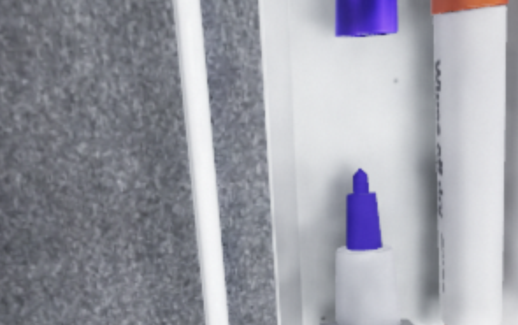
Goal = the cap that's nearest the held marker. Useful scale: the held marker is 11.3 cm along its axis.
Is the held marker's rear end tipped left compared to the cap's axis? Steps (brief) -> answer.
Leading end at (359, 167)
30 mm back along its center line: (365, 275)
If it were straight, that would be at (360, 271)
The difference has a component of 4.9 px right
At about 3.59 px/mm, that's 4.9 / 3.59 = 1.4 mm
Its rear end leans asin(1.4 / 30) = 3° that way, so its leading end points left
Answer: no

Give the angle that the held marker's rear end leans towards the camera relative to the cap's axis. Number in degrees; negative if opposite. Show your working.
If it were straight, the held marker would be seen about 100° from end-on
It's seen about 91° from end-on
Its rear end leans 100 - 91 = 9° closer to the camera, so its leading end points farther from the camera
Answer: 9

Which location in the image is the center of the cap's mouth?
(366, 35)

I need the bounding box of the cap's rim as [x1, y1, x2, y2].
[341, 33, 390, 37]

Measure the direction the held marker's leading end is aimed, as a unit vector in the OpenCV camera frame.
[-0.08, -0.98, -0.16]

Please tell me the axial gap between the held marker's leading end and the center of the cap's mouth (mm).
33.2

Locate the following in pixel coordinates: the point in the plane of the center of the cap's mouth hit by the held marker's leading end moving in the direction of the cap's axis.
(358, 36)
